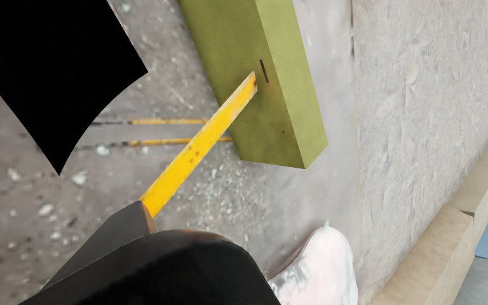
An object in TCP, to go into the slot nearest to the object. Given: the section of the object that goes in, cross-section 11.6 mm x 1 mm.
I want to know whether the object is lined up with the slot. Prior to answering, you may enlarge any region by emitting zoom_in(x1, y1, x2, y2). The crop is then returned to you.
zoom_in(200, 40, 300, 140)
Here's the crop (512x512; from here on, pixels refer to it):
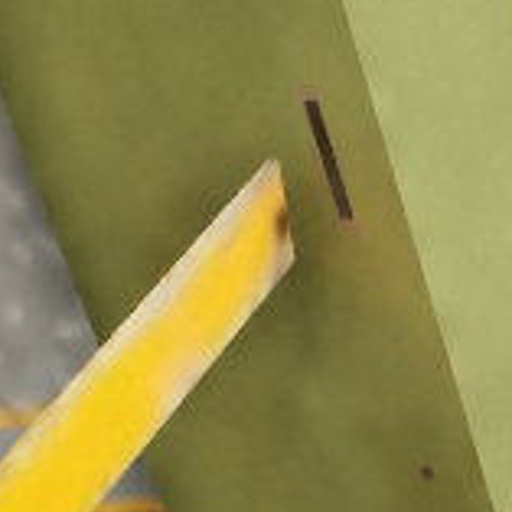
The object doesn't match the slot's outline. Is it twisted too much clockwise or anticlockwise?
clockwise
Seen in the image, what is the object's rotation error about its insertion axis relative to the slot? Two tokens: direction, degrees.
clockwise 13.7
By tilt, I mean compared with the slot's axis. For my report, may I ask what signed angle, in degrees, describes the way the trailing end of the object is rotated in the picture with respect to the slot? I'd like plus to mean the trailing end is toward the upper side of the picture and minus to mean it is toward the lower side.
-9.2°
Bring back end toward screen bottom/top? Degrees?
Toward screen top, 9.2°
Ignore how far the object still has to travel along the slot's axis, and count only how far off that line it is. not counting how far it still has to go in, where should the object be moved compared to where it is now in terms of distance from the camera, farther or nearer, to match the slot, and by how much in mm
nearer, 6 mm
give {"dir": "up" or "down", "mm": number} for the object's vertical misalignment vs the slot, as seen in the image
{"dir": "down", "mm": 1}
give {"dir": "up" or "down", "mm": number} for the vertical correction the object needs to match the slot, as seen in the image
{"dir": "up", "mm": 1}
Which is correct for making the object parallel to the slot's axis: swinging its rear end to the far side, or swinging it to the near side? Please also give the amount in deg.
7.6 degrees to the far side
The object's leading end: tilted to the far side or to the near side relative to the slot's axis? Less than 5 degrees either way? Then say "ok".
far side
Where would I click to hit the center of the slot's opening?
(329, 160)
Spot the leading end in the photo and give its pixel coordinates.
(283, 209)
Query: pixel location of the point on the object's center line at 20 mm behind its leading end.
(193, 318)
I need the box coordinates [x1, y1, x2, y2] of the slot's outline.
[304, 99, 352, 219]
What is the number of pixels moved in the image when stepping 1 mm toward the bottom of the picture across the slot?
10.5
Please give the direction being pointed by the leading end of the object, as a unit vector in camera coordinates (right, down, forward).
[0.43, -0.63, 0.64]
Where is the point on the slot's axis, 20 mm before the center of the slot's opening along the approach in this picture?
(200, 251)
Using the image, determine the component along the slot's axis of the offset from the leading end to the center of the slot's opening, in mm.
3
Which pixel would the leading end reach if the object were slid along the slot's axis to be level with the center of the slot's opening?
(300, 196)
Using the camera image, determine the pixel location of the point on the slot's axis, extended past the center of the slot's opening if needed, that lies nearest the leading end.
(311, 173)
